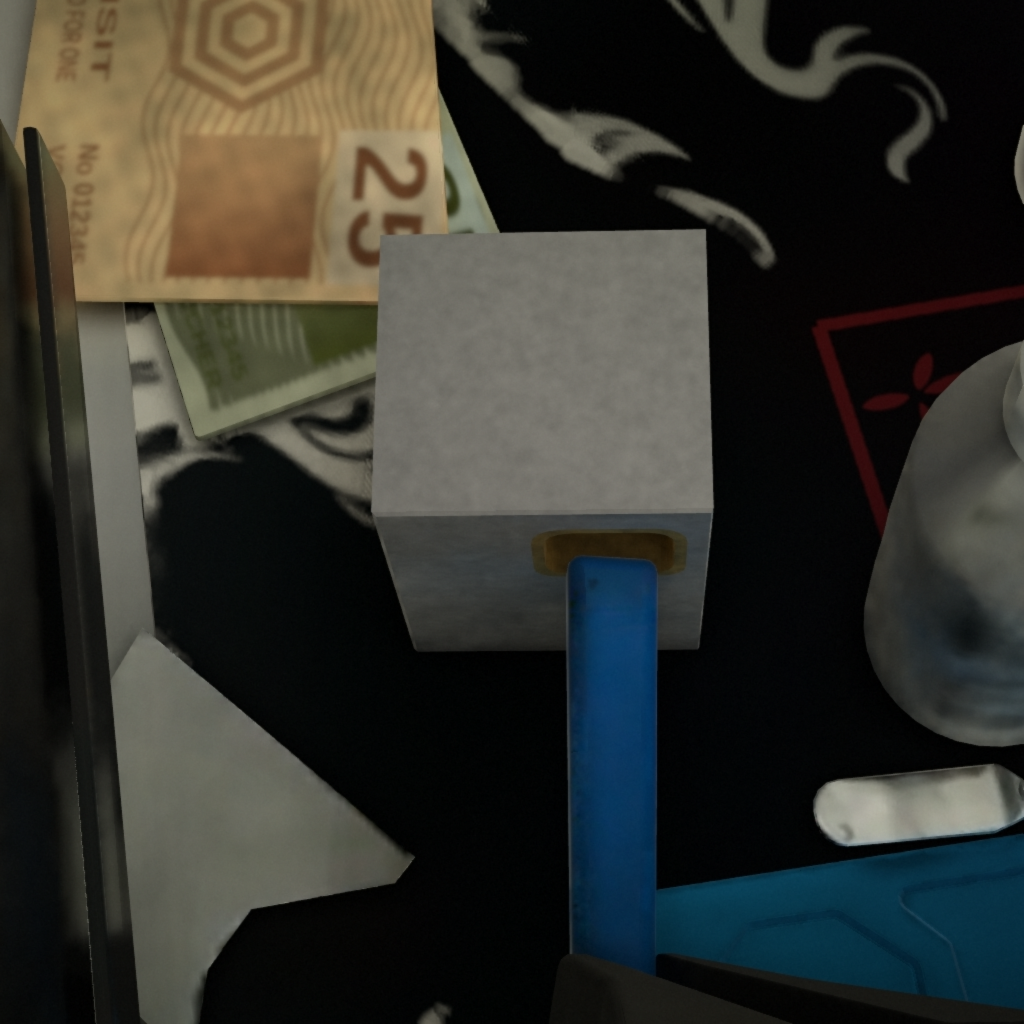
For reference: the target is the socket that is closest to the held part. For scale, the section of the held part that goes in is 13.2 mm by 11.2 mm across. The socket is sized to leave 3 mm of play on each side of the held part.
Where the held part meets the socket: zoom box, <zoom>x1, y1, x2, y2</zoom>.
<zoom>420, 430, 890, 900</zoom>
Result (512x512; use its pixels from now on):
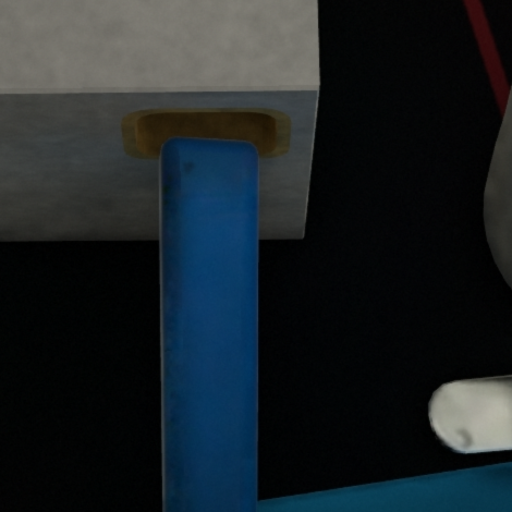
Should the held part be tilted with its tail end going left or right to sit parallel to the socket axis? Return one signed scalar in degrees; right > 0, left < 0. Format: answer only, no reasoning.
+0.4
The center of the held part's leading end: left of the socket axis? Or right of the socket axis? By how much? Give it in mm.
0.2 mm right
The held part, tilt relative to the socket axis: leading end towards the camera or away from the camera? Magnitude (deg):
5.3° towards
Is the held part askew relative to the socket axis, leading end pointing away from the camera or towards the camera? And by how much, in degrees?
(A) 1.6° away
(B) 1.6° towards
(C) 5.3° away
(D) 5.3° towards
D
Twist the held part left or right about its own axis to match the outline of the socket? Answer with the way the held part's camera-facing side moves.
left
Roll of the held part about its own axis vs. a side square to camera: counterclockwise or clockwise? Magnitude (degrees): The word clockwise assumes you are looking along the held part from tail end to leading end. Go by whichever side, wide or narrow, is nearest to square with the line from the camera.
3.3° clockwise
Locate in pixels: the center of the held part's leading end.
(208, 142)
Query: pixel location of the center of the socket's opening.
(206, 134)
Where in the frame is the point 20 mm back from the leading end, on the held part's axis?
(208, 288)
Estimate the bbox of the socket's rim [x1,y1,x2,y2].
[134, 111, 277, 155]
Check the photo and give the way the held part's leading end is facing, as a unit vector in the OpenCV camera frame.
[0.01, -0.96, 0.27]
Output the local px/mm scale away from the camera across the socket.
2.5
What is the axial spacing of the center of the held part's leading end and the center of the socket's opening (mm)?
1.1
